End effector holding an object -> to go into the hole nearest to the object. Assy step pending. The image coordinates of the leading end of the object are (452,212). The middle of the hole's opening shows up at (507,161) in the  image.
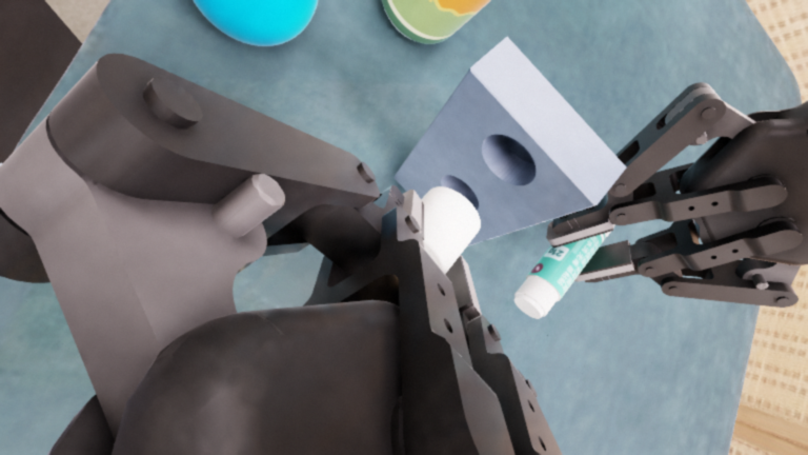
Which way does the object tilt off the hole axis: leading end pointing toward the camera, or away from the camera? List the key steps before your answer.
Leading end at (452,212)
10 mm back along its center line: (438,228)
If it were straight, that would be at (436,229)
The difference has a component of 1.6 px toward the camera
At about 0.96 px/mm, that's 1.6 / 0.96 = 1.7 mm
Its tail end leans asin(1.7 / 10) = 10° that way, so its leading end points away from the camera
Final answer: away
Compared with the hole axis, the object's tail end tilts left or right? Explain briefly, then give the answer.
Leading end at (452,212)
10 mm back along its center line: (438,228)
If it were straight, that would be at (436,229)
The difference has a component of 1.3 px right
At about 2.61 px/mm, that's 1.3 / 2.61 = 0.5 mm
Its tail end leans asin(0.5 / 10) = 3° that way, so its leading end points left
Final answer: right
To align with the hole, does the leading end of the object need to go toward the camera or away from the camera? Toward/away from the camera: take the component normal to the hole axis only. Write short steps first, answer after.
Leading end at (452,212), hole at (507,161)
Gap along the axis ≈ 31.9 mm
Pushed straight in, it lands at (500,162)
Its miss has a component of 5.9 px away from the camera
Scale that way ≈ 1.49 px/mm
Offset = 5.9 / 1.49 = 4.0 mm
Final answer: toward
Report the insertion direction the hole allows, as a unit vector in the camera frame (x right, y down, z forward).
[0.68, -0.67, 0.31]
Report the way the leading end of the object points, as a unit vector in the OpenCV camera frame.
[0.60, -0.65, 0.46]
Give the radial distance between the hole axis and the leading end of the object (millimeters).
4.3 mm
